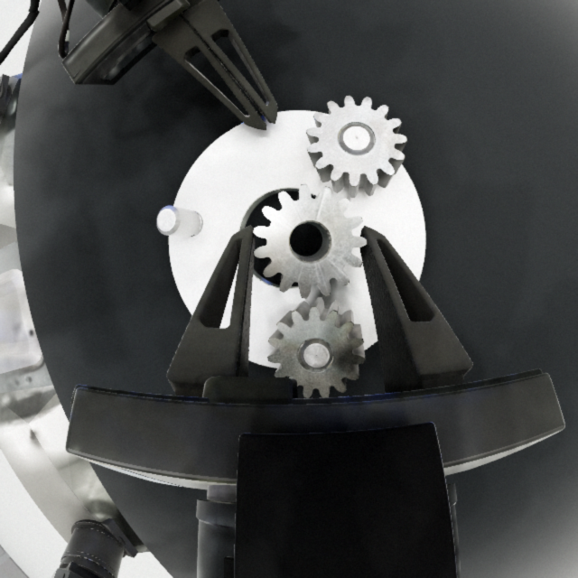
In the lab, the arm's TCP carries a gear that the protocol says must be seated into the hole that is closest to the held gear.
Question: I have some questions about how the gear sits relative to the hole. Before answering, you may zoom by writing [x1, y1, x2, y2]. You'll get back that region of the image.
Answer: [210, 130, 430, 350]
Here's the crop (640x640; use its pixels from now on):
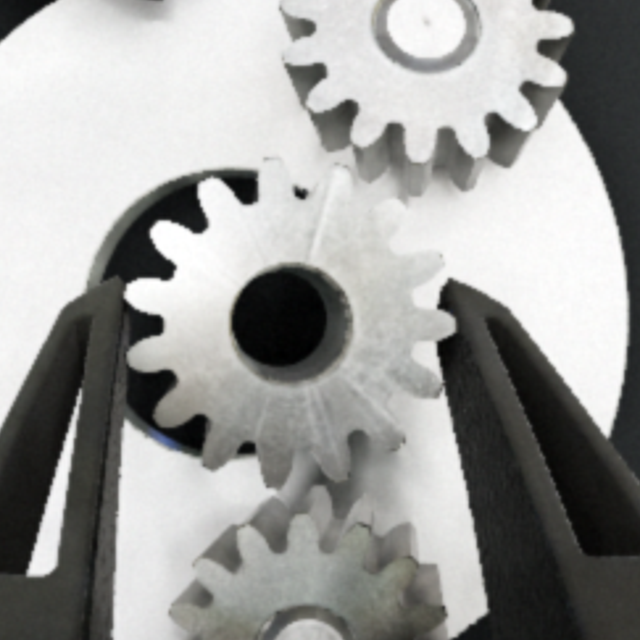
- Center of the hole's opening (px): (221, 312)
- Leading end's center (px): (278, 319)
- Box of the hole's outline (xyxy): [83, 168, 371, 458]
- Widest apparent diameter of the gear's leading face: 271 px
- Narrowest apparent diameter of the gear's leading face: 267 px
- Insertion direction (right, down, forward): [0.20, -0.12, 0.97]
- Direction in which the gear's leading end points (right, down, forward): [0.00, -0.19, 0.98]
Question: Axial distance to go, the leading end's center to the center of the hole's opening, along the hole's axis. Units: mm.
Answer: Unclear when looking along the axis: probably 6 to 22 mm. A side view would help.
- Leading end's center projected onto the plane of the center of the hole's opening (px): (287, 321)
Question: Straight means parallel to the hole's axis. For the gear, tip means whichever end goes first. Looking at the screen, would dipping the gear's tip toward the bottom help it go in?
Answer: Yes
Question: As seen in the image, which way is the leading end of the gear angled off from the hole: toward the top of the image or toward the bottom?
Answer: top
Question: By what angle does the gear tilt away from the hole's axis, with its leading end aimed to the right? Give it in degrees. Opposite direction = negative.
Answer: -11.4
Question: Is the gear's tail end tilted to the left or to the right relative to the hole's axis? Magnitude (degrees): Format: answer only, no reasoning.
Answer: Right, 11.4°
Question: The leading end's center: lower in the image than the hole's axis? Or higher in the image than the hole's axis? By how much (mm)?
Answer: Lower, 1.5 mm
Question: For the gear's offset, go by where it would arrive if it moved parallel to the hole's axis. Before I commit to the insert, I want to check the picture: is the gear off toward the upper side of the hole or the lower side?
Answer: It's off toward the lower side in the picture.
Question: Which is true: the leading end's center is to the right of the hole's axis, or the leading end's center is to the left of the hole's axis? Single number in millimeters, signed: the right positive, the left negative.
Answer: 11.3
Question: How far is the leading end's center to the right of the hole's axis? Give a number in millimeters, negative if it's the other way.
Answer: 11.3
